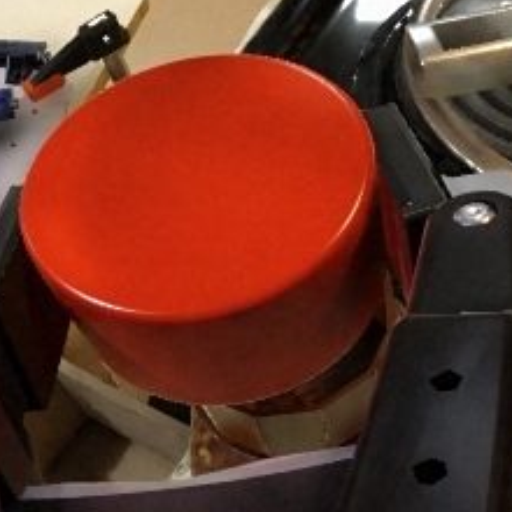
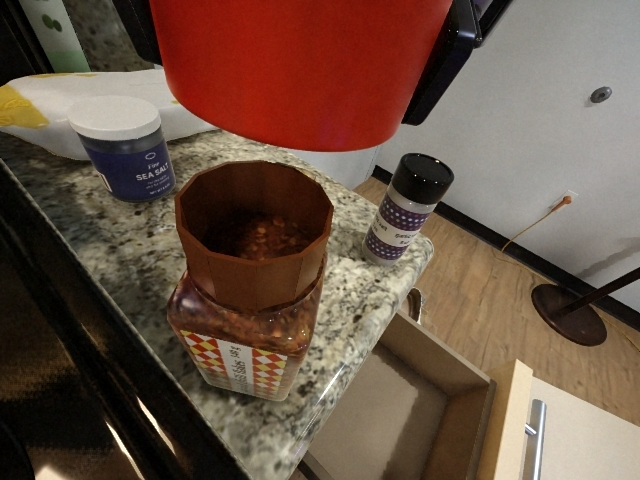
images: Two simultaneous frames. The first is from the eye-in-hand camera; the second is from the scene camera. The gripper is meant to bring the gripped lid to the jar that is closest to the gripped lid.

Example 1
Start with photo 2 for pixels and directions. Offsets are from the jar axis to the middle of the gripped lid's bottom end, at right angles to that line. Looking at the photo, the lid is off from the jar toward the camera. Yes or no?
No
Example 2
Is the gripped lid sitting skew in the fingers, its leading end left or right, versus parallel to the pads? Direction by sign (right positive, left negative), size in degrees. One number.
-0.2
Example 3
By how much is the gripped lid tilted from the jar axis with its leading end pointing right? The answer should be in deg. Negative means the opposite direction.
-0.8
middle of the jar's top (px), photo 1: (281, 313)
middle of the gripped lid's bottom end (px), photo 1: (227, 270)
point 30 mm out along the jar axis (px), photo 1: (258, 232)
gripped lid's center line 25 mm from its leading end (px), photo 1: (194, 181)
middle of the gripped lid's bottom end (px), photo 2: (291, 97)
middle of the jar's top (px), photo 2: (259, 202)
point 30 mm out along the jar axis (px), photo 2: (260, 103)
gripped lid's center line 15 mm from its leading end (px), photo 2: (299, 20)
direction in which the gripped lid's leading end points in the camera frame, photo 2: [-0.20, 0.66, 0.73]
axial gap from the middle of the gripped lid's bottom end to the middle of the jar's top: 30 mm
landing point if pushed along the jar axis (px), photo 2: (282, 192)
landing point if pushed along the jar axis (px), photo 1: (255, 348)
